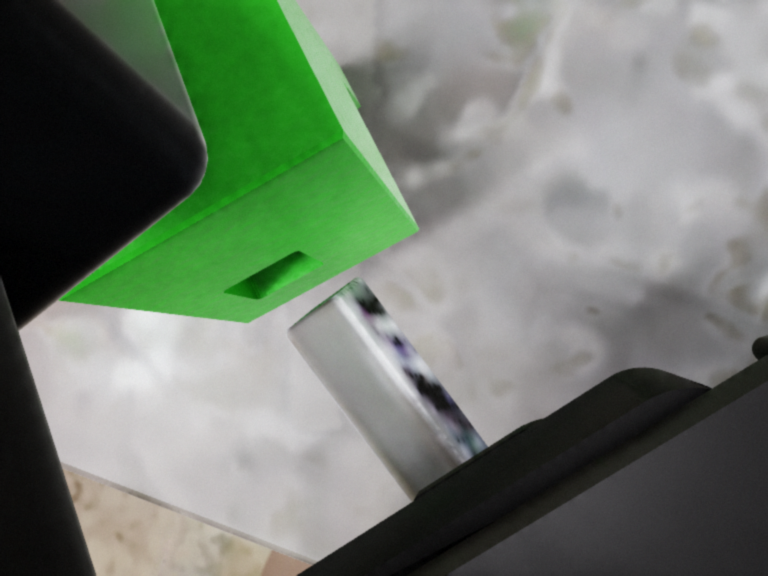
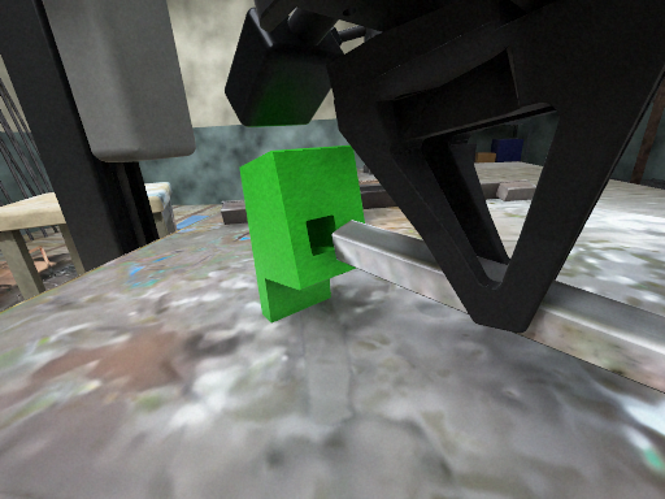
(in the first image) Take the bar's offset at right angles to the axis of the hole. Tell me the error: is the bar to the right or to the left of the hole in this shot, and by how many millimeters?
To the right, 6.1 millimeters
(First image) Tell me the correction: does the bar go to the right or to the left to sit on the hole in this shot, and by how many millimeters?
To the left, 6.1 millimeters
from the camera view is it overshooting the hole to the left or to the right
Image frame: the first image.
to the right
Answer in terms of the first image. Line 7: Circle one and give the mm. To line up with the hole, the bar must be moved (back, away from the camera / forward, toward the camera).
Forward, toward the camera, 1.7 mm
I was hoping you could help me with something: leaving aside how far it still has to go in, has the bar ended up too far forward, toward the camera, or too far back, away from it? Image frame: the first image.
back
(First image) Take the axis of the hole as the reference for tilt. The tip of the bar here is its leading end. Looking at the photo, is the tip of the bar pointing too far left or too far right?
It's pointing too far left.
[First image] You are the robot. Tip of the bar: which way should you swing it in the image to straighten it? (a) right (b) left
a
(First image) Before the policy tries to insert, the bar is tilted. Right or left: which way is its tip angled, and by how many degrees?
Left, 12 degrees
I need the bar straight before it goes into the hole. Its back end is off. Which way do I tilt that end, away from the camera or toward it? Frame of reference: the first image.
Toward the camera.
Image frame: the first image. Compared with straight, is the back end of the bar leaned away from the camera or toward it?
Away from the camera
